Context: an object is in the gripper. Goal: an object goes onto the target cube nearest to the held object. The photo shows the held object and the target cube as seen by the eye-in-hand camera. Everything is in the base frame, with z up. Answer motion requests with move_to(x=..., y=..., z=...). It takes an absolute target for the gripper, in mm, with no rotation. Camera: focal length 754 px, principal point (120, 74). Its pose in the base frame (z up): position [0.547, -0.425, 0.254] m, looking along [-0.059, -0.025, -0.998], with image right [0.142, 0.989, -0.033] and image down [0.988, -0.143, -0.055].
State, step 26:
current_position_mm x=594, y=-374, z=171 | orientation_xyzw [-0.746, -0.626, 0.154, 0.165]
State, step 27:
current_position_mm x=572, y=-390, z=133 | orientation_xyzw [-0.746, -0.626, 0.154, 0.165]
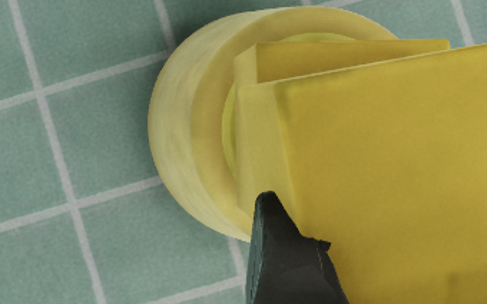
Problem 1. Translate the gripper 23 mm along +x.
move_to(x=595, y=-390, z=133)
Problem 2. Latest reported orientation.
[-0.746, -0.626, 0.154, 0.165]
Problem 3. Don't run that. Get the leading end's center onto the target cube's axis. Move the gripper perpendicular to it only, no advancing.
move_to(x=567, y=-388, z=133)
